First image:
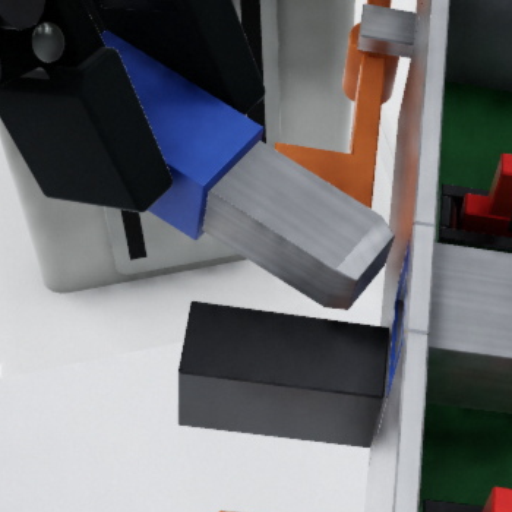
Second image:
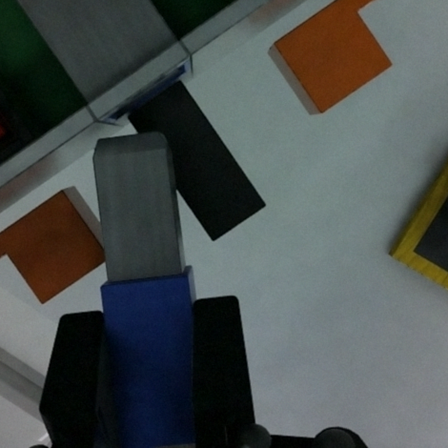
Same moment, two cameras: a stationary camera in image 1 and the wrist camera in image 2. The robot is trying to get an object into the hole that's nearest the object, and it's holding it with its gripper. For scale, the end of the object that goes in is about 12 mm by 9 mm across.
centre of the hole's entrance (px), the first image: (398, 318)
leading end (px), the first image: (371, 273)
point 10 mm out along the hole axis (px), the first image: (323, 308)
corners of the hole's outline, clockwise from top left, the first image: (407, 257), (401, 339), (389, 380), (396, 300)
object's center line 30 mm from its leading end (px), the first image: (187, 157)
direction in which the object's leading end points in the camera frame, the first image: [0.85, 0.53, -0.06]
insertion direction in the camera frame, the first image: [0.98, 0.14, 0.15]
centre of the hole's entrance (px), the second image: (148, 93)
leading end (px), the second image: (131, 136)
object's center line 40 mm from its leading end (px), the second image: (161, 377)
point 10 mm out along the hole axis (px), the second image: (182, 143)
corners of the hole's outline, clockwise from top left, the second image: (111, 114), (180, 67), (182, 73), (119, 116)
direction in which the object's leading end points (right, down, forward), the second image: [-0.12, -0.99, 0.01]
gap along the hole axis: 4.2 mm
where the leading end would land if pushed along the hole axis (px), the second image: (116, 114)
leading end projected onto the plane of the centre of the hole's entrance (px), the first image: (402, 278)

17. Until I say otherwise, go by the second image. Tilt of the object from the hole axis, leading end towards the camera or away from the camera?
away

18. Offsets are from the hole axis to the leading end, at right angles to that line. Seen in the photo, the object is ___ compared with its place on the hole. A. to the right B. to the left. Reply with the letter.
B

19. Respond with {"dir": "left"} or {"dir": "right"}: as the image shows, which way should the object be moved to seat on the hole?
{"dir": "right"}

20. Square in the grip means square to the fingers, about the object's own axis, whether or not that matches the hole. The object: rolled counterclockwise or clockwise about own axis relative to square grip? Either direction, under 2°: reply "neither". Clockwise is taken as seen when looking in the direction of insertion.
neither

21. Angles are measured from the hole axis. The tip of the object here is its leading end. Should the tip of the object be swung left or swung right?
It should be swung left.

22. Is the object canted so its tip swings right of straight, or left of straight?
Right

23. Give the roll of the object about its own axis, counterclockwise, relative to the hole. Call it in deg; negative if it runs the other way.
1
